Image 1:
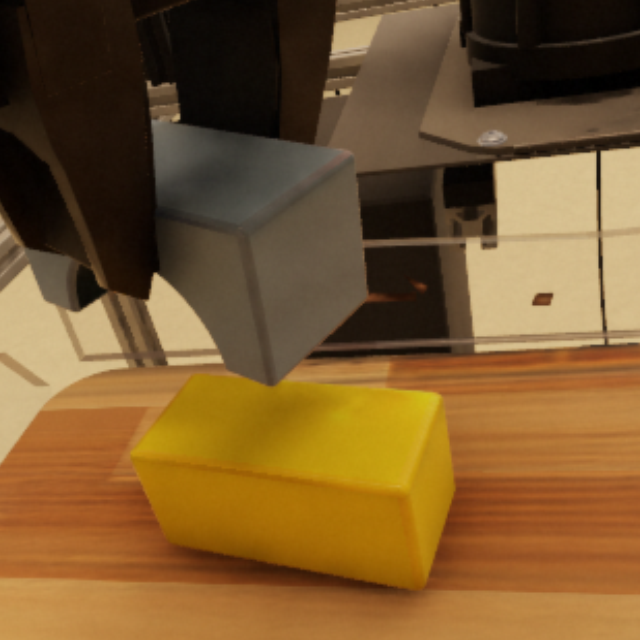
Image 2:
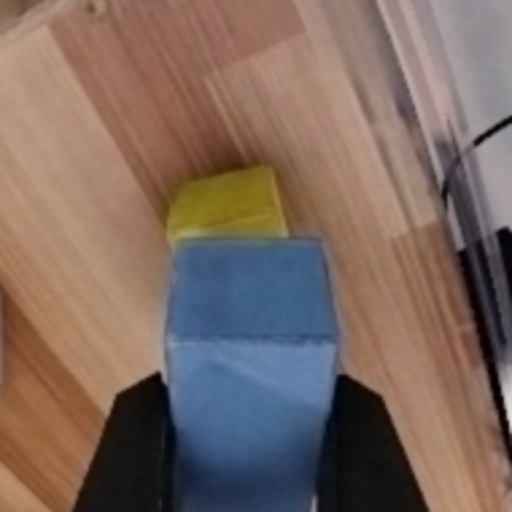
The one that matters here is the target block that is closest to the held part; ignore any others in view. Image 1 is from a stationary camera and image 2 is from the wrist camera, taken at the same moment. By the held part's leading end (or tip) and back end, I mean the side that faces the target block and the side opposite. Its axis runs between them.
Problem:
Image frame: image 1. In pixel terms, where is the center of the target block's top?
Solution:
(282, 421)
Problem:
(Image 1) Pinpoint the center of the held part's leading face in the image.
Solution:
(199, 301)
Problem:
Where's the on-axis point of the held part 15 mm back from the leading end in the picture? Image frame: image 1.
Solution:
(181, 233)
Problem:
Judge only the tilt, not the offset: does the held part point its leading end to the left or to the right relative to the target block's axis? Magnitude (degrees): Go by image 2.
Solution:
0°
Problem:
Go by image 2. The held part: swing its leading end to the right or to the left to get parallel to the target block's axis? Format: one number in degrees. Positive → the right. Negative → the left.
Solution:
0
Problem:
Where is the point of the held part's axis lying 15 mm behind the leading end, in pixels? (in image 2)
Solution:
(248, 394)
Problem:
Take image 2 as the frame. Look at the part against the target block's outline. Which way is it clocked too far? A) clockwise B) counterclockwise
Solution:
A
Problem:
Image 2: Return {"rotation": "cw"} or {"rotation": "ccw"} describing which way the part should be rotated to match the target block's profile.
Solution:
{"rotation": "ccw"}
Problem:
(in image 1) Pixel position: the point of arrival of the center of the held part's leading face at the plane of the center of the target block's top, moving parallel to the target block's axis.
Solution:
(234, 409)
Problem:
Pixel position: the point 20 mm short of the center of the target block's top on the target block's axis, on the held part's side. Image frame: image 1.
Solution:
(259, 341)
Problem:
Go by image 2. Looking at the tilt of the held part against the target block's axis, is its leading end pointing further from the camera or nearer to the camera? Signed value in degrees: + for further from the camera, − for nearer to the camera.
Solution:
-5
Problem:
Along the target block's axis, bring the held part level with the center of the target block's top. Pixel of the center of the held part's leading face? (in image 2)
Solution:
(245, 277)
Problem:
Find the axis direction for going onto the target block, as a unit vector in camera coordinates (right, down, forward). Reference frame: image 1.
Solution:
[0.20, 0.82, 0.54]
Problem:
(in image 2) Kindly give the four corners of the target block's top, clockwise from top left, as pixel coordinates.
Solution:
(162, 232), (276, 207), (318, 384), (224, 402)
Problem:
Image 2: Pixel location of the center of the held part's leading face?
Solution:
(247, 344)
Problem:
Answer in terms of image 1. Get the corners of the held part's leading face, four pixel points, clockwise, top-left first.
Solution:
(42, 303), (145, 237), (371, 300), (274, 392)
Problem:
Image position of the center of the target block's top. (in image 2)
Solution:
(247, 315)
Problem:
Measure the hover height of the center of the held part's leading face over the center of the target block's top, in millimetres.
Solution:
27.0 mm
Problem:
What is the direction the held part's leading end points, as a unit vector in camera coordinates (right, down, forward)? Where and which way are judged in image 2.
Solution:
[-0.01, -0.62, 0.78]
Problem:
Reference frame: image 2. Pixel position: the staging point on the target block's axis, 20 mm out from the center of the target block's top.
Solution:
(249, 364)
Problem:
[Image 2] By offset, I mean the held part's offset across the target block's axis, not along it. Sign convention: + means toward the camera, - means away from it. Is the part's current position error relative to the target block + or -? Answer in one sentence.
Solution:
The error is +.
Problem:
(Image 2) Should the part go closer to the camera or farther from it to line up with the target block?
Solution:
Farther
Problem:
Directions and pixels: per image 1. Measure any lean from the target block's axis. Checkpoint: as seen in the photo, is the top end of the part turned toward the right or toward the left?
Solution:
right
